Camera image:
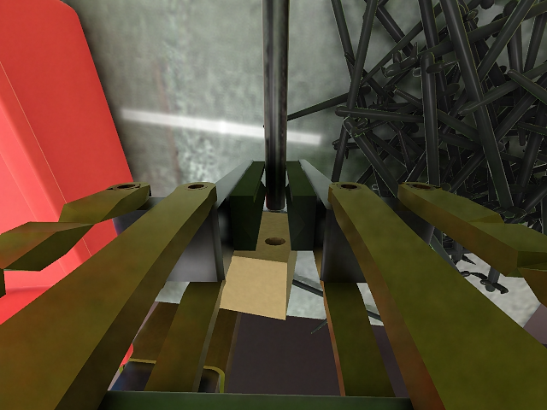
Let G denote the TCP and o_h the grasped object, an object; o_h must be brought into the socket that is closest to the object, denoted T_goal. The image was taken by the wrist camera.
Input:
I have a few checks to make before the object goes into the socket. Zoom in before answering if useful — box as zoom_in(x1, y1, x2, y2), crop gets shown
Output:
zoom_in(210, 150, 350, 290)
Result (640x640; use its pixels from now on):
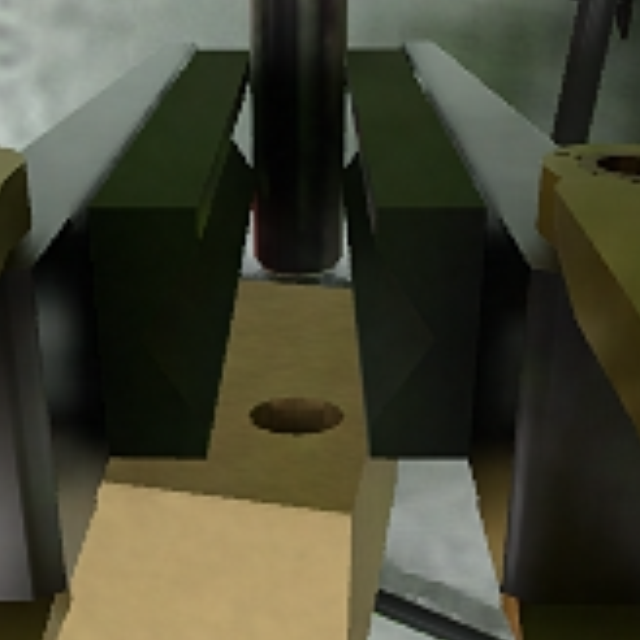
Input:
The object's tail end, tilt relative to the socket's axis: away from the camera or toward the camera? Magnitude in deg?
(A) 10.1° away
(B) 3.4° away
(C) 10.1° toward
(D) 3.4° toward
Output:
D
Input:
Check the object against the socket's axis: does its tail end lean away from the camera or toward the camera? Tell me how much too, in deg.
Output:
3.4° toward
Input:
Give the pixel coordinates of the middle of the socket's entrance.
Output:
(296,415)
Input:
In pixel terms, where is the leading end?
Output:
(298,265)
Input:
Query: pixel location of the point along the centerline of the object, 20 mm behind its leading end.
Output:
(298,130)
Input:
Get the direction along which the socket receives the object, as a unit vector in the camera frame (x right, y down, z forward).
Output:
[0.00, 0.94, 0.35]
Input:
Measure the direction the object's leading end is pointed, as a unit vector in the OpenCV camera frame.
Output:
[0.00, 0.91, 0.41]
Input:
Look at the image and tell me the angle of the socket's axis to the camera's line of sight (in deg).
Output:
59.5
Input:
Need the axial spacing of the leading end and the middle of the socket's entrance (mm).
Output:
25
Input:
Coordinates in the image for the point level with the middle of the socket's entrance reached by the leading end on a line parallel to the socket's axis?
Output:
(297,420)
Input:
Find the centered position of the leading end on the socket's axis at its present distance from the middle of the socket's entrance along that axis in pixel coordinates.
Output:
(297,261)
